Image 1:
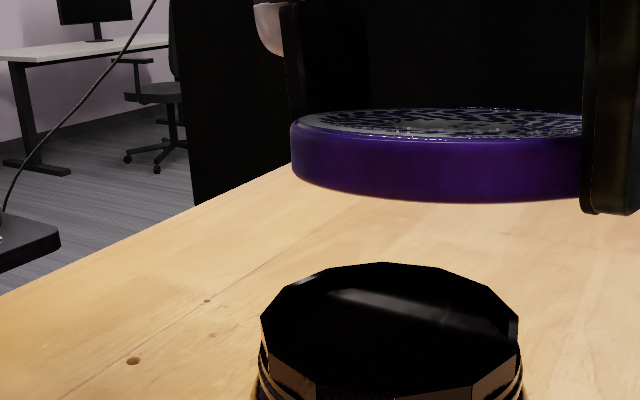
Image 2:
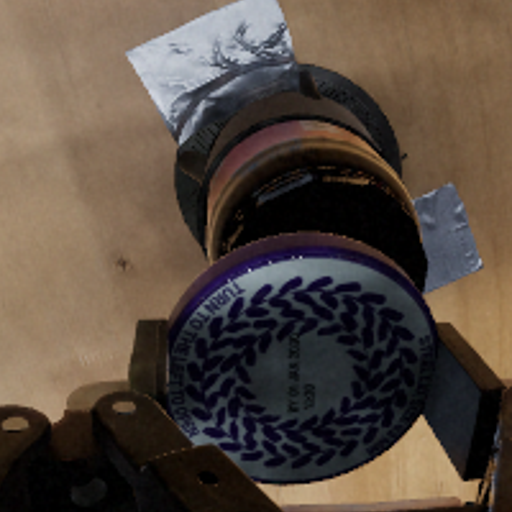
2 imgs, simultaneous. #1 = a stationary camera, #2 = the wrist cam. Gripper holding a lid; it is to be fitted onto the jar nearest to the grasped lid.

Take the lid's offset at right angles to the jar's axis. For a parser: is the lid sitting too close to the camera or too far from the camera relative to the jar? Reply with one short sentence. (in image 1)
It is too close to the camera.
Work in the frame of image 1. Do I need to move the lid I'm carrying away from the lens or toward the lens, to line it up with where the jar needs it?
I need to move it away from the lens.
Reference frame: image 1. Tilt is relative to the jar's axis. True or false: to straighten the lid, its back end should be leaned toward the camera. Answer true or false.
true
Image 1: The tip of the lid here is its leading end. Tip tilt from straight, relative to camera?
6° toward the camera.
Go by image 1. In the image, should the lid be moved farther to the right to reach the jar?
No
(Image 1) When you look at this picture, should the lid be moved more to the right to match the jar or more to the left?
left
